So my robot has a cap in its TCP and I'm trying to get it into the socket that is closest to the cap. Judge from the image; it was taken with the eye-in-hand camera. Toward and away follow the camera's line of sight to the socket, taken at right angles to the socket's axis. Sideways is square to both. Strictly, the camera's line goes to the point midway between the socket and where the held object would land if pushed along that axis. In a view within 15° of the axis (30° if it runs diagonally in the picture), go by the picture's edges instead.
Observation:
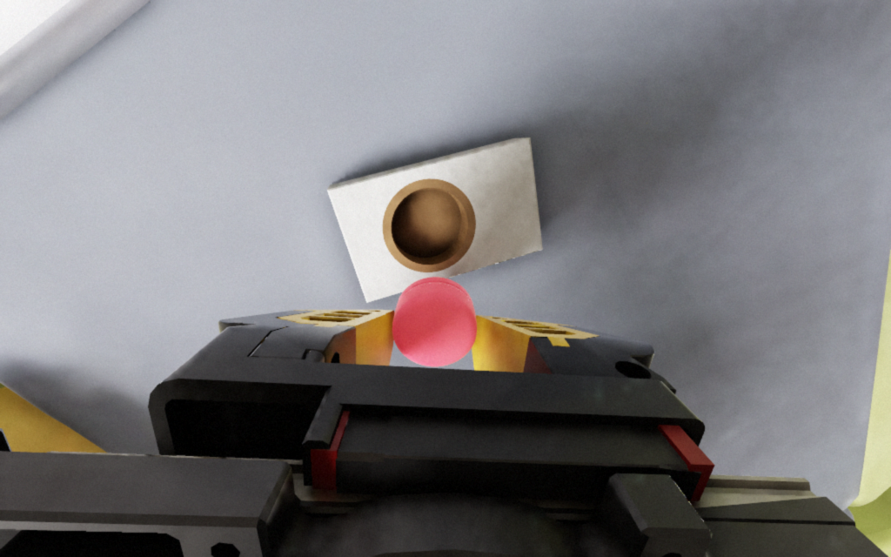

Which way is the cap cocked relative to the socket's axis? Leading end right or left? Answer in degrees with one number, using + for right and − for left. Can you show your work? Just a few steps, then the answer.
Leading end at [435, 311]
10 mm back along its center line: [434, 324]
If it were straight, that would be at [440, 323]
The difference has a component of 5.6 px left
At about 2.65 px/mm, that's 5.6 / 2.65 = 2.1 mm
Its back end leans asin(2.1 / 10) = 12° that way, so its leading end points right
So: 12

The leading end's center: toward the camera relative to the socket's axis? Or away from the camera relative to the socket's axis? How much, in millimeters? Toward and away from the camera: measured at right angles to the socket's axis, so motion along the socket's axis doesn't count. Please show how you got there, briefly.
Leading end at [435, 311], socket at [430, 227]
Gap along the axis ≈ 16.0 mm
Pushed straight in, it lands at [427, 296]
Its miss has a component of 57.2 px away from the camera
Scale that way ≈ 2.17 px/mm
Offset = 57.2 / 2.17 = 26.4 mm
So: Away, 26.4 mm

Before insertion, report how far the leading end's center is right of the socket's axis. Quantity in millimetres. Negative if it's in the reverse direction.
-16.0
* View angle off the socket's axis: 17°
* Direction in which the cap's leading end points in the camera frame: [-0.02, -0.40, 0.92]
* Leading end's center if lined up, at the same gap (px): [438, 237]
